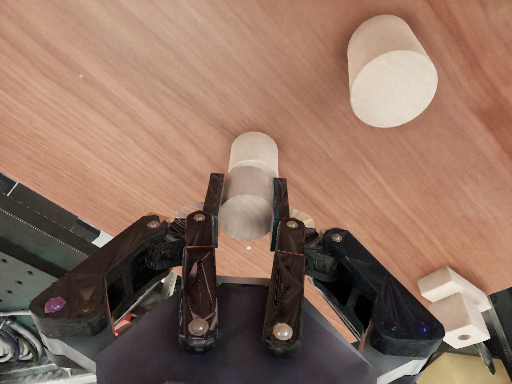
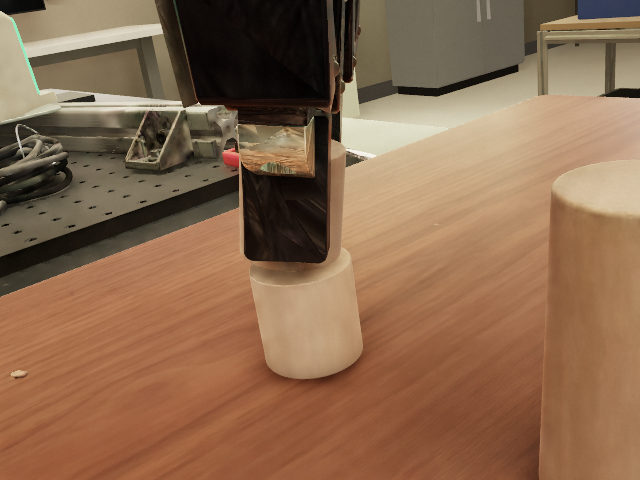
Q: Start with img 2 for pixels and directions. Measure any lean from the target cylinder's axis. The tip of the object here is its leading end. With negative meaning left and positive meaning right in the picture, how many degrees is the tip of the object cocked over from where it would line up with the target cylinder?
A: -9°
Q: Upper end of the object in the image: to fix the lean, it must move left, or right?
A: left
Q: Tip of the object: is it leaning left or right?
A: Left.
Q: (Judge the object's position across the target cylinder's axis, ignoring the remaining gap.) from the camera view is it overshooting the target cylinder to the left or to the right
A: to the left
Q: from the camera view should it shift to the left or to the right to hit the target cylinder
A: to the right
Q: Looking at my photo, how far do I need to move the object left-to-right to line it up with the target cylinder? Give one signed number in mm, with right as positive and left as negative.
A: +2.0 mm
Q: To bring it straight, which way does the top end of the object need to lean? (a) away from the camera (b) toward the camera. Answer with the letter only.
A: a
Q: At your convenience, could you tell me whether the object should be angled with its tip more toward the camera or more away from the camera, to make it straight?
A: Toward
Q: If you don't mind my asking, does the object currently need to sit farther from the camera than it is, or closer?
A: closer
